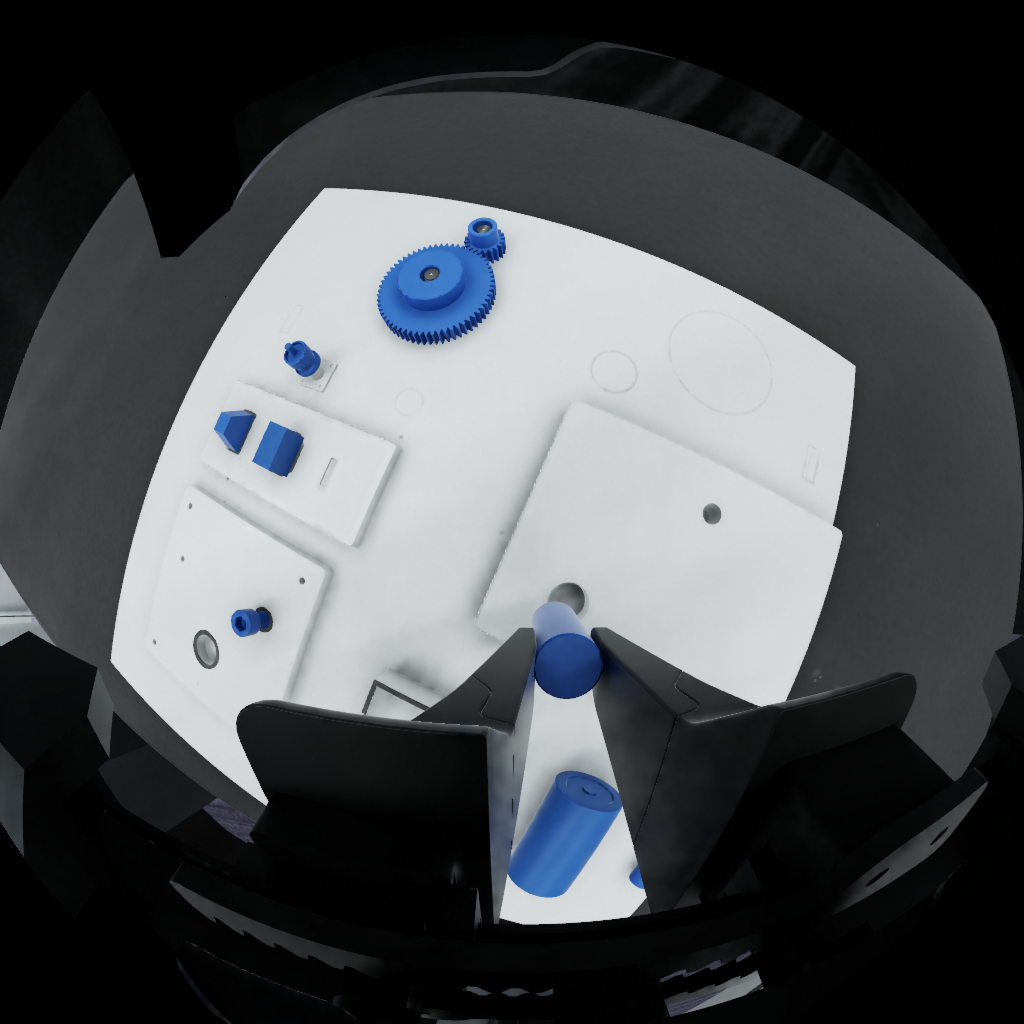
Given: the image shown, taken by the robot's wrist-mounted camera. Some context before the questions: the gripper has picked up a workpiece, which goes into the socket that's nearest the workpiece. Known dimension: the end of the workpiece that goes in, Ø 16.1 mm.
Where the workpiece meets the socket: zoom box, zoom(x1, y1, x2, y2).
zoom(470, 540, 600, 670)
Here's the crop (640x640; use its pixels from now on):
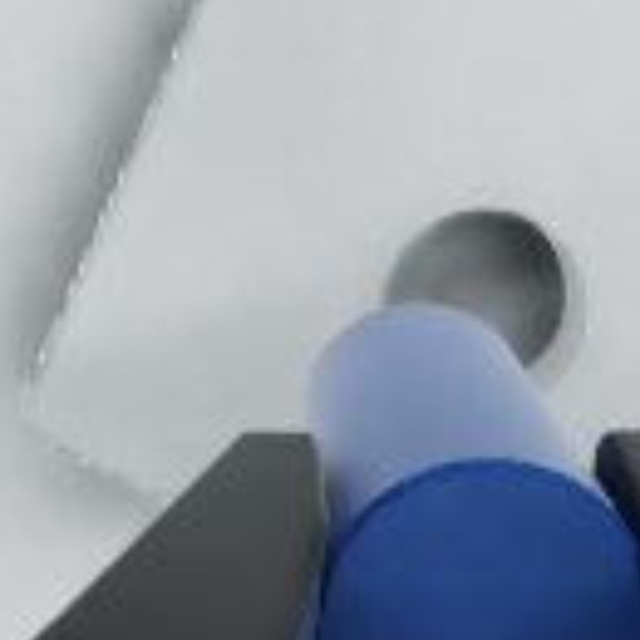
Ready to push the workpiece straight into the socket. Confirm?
No. Swing the workpiece's tail end 3 degrees up in the image, pivoting on its leading end. Shift the workpiece 7 mm right and 5 mm up in the image. Then guide it straight in.
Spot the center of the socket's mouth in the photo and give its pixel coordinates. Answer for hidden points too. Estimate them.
[484, 311]
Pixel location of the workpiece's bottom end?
[415, 413]
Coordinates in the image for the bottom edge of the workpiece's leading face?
[413, 523]
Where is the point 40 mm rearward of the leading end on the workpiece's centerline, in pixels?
[474, 568]
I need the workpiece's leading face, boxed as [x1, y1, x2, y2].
[300, 302, 528, 523]
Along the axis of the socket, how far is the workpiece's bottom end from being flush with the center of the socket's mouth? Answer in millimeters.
Unclear from nearly end-on: probably 16 to 33 mm. A look from the side would settle it.
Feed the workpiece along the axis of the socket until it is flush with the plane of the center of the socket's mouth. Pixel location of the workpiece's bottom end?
[400, 367]
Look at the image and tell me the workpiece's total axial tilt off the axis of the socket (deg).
3 degrees
